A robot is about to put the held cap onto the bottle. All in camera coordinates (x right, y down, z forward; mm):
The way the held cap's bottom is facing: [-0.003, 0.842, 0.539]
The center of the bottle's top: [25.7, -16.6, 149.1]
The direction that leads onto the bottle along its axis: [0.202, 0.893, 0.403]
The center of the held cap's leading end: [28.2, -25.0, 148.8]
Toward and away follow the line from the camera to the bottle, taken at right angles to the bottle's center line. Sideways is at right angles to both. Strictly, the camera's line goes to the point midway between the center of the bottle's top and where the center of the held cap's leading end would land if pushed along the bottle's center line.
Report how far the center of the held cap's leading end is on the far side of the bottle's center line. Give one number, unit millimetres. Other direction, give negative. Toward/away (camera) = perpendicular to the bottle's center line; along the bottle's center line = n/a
3.6
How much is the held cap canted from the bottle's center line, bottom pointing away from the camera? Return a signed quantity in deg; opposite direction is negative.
7
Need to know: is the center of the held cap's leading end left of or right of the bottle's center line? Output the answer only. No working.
right
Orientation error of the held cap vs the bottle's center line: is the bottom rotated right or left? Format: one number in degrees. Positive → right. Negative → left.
-13
